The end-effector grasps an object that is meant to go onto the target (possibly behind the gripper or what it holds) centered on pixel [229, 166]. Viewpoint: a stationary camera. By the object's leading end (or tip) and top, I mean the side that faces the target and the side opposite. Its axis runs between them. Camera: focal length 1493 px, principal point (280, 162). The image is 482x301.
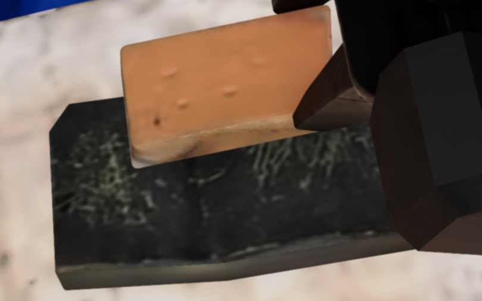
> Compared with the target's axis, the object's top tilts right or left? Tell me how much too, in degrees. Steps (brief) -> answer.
Leading end at (230, 98)
10 mm back along its center line: (224, 81)
If it were straight, that would be at (226, 75)
The difference has a component of 3.1 px left
At about 3.49 px/mm, that's 3.1 / 3.49 = 0.9 mm
Its top leans asin(0.9 / 10) = 5° that way, so its leading end points right
=> Left, 5 deg
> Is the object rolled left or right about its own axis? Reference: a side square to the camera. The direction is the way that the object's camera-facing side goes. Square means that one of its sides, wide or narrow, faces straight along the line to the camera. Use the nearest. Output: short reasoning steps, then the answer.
Across its leading end, its midline runs from (127, 120) to (335, 77)
Square to the camera, that would run from (130, 135) to (330, 62)
So it's rolled about 10° left
=> Left
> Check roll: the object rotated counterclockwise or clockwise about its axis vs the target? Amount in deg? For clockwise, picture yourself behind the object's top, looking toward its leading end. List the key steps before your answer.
Across its leading end, its midline runs from (127, 120) to (335, 77)
Matched to the target, that would run from (127, 117) to (335, 79)
So it's rolled about 2° counterclockwise
=> Counterclockwise, 2 deg
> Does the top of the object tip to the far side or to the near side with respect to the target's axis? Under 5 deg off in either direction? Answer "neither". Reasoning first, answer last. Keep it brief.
If it were straight, the object would be seen about 42° from end-on
It's seen about 33° from end-on
Its top leans 42 - 33 = 9° to the near side, so its leading end points to the far side
=> Near side
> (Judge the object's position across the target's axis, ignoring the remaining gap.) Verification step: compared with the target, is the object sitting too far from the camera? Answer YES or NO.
YES
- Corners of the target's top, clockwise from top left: (49, 104), (394, 57), (429, 234), (47, 285)
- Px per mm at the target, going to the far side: 2.6
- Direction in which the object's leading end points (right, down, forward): [0.16, 0.48, 0.87]
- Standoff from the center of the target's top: 19.7 mm
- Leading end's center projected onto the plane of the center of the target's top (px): (238, 142)
